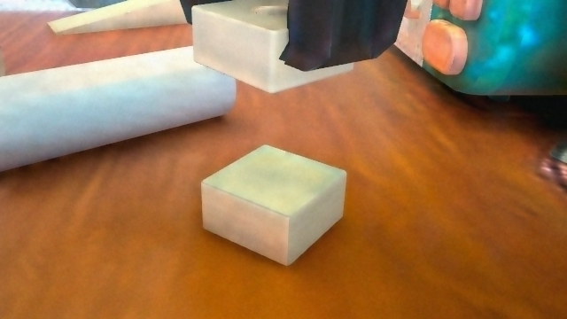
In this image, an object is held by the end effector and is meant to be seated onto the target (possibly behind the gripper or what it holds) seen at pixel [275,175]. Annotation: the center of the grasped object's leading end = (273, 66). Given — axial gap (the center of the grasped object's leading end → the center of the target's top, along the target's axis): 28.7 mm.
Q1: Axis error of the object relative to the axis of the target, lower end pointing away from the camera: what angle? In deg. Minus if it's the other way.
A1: 0
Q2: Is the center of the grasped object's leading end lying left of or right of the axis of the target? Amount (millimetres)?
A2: left, 2 mm
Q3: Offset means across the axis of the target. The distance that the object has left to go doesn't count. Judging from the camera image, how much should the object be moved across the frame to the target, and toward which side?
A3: 2 mm toward the right
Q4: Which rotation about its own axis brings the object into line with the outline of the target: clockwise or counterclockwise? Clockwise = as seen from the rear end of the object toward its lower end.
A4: counterclockwise
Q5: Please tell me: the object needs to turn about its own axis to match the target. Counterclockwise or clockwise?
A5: counterclockwise
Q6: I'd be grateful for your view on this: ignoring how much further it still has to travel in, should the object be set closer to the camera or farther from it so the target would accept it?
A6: closer
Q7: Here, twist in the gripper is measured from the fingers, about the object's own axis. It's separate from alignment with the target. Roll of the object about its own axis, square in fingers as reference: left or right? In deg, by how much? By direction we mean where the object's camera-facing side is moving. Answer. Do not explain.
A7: right, 3°
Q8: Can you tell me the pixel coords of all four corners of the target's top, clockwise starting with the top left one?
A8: (198, 180), (264, 142), (349, 170), (290, 217)
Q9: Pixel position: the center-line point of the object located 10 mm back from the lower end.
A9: (274, 28)
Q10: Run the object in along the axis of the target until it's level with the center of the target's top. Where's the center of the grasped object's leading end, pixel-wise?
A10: (270, 163)
